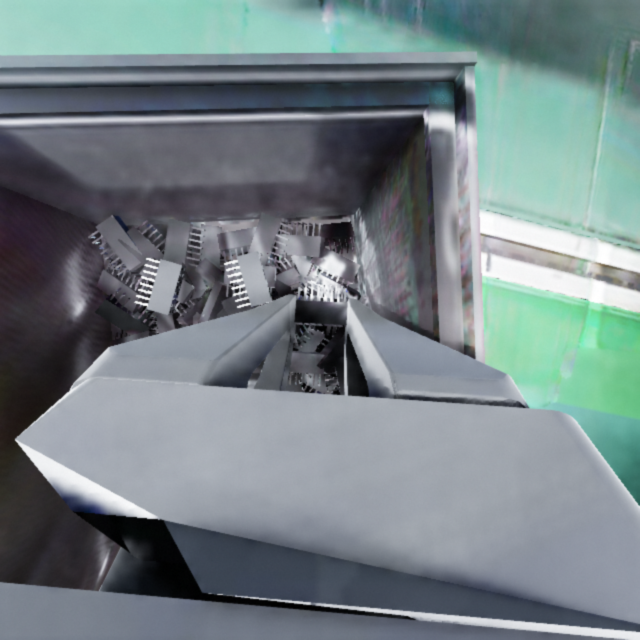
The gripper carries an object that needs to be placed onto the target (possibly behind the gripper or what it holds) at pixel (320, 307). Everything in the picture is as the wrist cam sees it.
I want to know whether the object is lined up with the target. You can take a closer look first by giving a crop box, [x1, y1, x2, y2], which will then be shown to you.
[250, 270, 350, 370]
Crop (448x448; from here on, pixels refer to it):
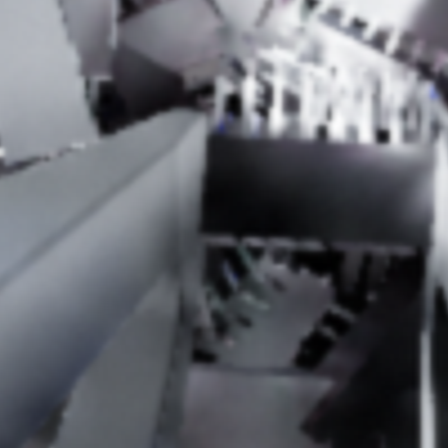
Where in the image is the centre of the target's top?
(314, 169)
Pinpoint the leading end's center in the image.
(324, 169)
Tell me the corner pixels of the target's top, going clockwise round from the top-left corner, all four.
(205, 113), (428, 131), (420, 224), (198, 208)
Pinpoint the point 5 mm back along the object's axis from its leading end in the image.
(315, 157)
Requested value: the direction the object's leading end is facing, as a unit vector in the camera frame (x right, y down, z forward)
[0.15, 0.16, 0.98]
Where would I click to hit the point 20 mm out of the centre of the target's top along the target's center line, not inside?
(334, 174)
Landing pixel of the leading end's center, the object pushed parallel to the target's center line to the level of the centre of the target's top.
(315, 167)
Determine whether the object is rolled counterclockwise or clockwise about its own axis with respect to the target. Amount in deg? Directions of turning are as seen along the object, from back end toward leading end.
0°
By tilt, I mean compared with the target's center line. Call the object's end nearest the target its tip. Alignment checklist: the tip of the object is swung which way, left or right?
right
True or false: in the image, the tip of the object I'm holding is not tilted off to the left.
True
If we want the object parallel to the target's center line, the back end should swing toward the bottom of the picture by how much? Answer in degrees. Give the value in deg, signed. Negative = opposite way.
+13
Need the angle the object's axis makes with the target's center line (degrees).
18
